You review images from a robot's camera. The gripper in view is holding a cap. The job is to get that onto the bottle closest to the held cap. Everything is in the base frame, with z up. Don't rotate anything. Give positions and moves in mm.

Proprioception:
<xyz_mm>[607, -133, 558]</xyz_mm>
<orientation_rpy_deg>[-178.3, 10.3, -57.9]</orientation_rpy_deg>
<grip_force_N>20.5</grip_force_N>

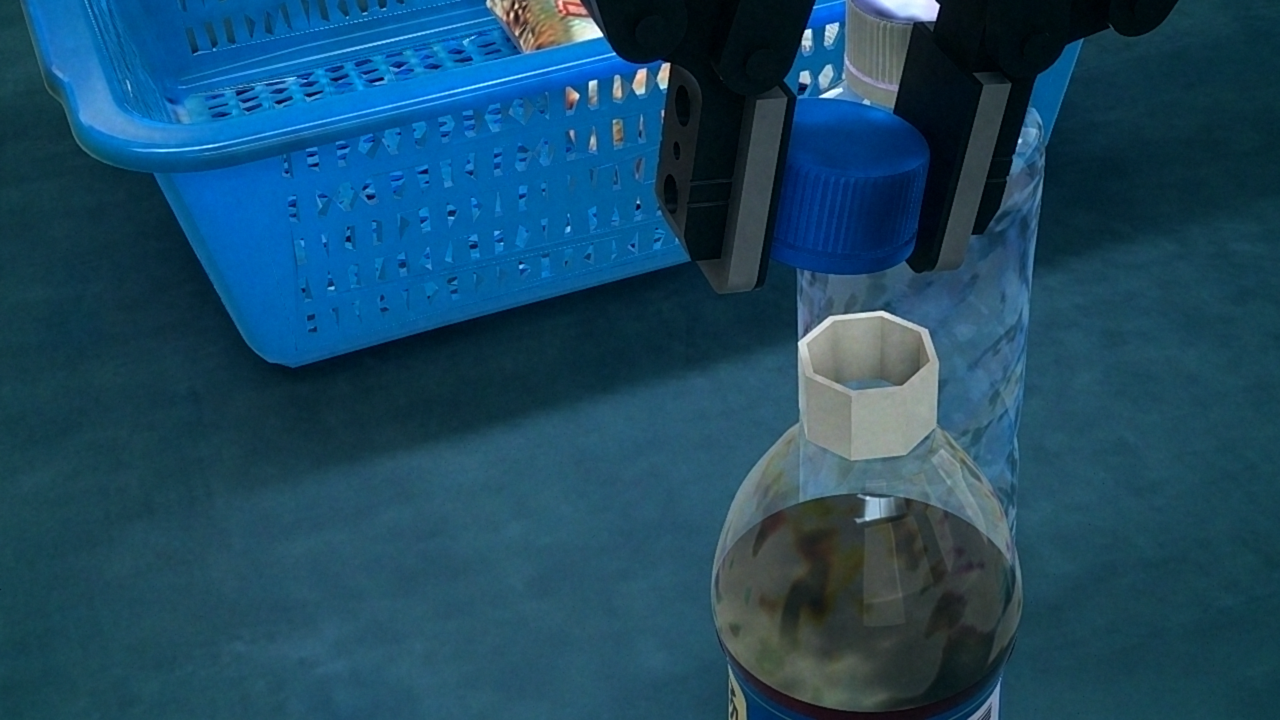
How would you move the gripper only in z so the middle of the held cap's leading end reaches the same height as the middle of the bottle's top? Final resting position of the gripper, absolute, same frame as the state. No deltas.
[607, -133, 529]
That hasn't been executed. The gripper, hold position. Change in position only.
[0, 0, 0]
